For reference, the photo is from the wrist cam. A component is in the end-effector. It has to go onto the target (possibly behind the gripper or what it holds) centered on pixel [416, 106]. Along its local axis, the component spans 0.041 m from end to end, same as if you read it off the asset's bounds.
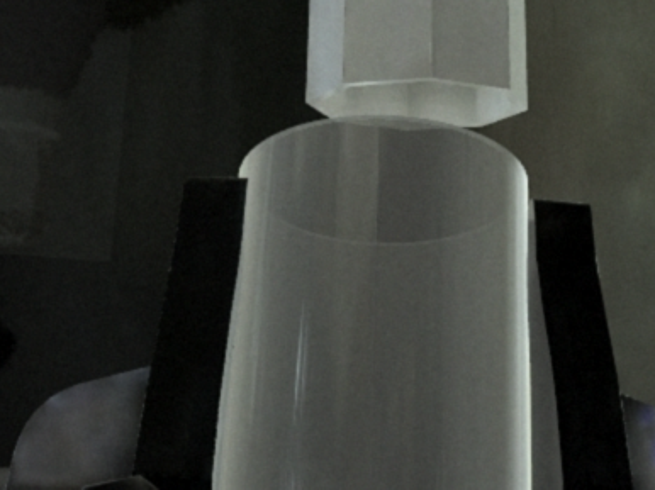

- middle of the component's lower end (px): [383, 187]
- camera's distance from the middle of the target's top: 15.7 cm
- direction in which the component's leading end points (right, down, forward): [0.02, -0.81, 0.58]
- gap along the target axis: 12.7 mm
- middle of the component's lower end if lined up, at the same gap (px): [416, 199]
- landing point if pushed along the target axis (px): [384, 88]
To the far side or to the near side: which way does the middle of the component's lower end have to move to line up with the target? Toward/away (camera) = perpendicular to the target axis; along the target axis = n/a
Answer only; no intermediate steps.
far side
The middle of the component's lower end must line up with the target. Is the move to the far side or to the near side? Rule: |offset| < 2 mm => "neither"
far side
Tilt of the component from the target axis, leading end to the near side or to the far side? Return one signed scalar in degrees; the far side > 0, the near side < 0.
17
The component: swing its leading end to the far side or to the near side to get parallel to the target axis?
near side
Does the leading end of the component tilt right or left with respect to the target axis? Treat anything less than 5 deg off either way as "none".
none
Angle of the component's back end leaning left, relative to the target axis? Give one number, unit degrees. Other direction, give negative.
1
